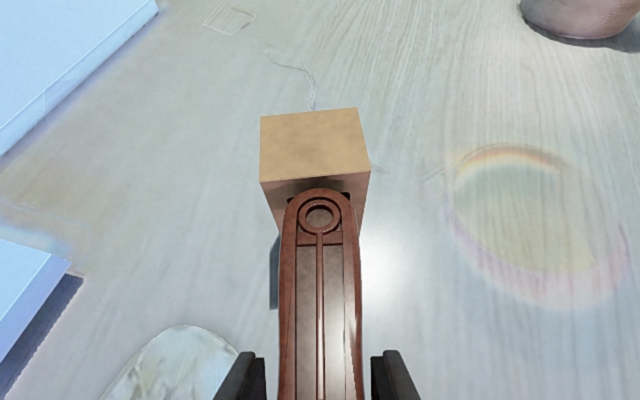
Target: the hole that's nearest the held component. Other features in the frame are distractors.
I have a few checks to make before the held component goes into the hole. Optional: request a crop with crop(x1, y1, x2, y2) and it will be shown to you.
crop(200, 50, 550, 400)
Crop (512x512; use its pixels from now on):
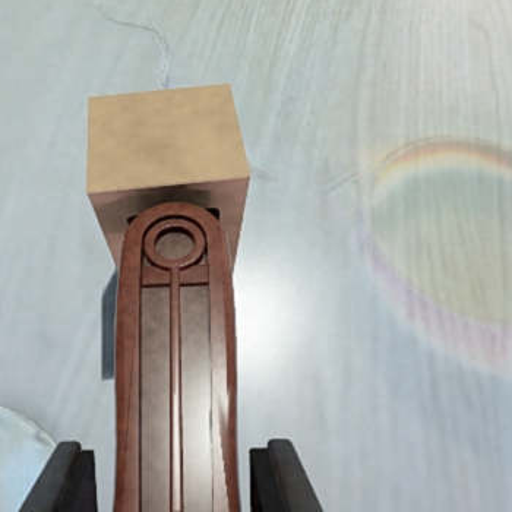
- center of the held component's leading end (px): (174, 210)
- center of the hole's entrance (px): (174, 221)
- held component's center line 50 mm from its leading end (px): (175, 391)
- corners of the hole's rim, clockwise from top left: (125, 216), (220, 207), (218, 226), (131, 235)
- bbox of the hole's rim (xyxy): [125, 207, 220, 235]
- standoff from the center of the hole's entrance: 4.6 mm
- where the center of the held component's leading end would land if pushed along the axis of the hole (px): (173, 197)
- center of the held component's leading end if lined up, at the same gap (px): (175, 234)
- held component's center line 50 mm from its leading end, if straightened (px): (194, 397)

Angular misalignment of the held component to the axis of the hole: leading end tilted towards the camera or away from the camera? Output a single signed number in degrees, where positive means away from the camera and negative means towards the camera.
8

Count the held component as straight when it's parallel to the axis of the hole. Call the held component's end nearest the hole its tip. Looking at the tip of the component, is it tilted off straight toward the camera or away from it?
Away

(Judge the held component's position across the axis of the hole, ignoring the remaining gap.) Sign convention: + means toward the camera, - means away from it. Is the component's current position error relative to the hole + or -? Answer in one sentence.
The error is +.

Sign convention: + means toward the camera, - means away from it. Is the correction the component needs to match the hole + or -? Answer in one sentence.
The correction is -.

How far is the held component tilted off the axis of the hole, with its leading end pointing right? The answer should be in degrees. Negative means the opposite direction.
4

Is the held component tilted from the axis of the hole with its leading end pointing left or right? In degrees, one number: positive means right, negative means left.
4
